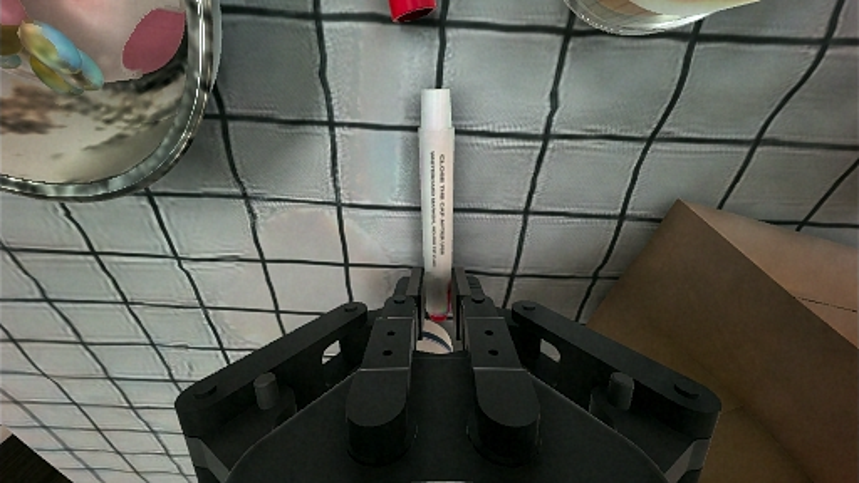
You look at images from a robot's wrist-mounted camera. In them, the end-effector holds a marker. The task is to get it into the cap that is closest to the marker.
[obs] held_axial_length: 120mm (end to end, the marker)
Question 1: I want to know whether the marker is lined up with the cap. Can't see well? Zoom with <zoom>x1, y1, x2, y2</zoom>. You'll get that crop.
<zoom>350, 0, 650, 300</zoom>
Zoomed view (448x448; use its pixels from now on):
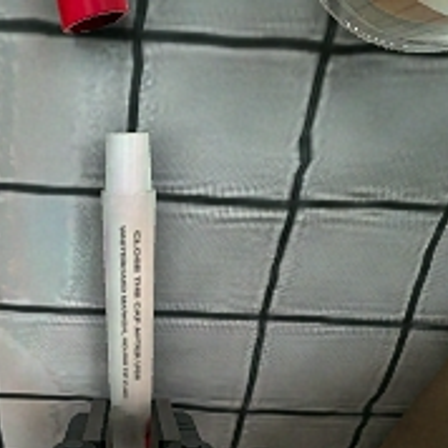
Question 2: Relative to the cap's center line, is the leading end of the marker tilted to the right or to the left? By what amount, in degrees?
12° right
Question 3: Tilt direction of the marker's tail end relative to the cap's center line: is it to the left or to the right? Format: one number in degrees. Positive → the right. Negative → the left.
-12
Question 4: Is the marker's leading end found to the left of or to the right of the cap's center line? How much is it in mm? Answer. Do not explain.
2.2 mm right
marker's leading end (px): (127, 133)
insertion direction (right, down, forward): [-0.23, -0.85, -0.47]
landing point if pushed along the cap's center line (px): (104, 20)
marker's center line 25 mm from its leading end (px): (128, 230)
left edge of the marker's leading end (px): (106, 133)
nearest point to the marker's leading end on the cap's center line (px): (119, 135)
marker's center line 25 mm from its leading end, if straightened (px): (146, 227)
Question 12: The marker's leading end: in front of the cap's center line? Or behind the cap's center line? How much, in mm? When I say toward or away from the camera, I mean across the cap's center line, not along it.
Hard to tell from this view: somewhere between 8.0 mm in front and 5.0 mm behind. I'd look again from closer, or from another side.
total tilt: 12°
